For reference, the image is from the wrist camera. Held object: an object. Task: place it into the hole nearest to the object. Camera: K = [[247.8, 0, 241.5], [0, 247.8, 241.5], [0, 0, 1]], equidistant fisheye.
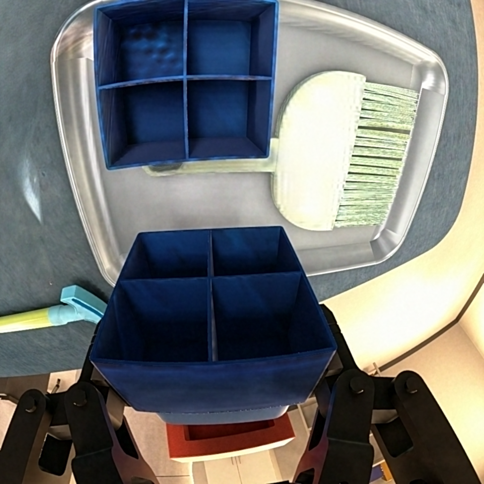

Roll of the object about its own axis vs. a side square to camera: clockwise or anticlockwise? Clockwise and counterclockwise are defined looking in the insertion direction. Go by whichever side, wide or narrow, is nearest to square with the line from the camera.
Clockwise
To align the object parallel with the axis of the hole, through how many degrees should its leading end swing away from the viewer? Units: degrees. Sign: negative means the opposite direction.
3.7
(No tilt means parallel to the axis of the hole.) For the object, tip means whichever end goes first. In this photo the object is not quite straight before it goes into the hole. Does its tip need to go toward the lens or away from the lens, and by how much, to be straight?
Away from the lens, 3.7°
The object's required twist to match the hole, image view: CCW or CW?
CCW
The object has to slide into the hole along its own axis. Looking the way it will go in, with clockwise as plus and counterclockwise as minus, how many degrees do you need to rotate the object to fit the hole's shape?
-6.5°
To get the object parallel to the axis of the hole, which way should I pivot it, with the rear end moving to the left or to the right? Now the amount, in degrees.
0.3° right
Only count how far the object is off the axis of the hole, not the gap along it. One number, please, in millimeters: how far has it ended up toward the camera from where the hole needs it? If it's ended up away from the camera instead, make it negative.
+9 mm
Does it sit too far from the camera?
No.
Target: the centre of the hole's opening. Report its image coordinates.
(222, 396)
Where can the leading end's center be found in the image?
(219, 367)
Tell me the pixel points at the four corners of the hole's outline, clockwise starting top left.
(176, 364), (253, 353), (275, 425), (185, 441)
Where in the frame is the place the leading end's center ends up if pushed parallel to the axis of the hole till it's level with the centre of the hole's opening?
(224, 406)
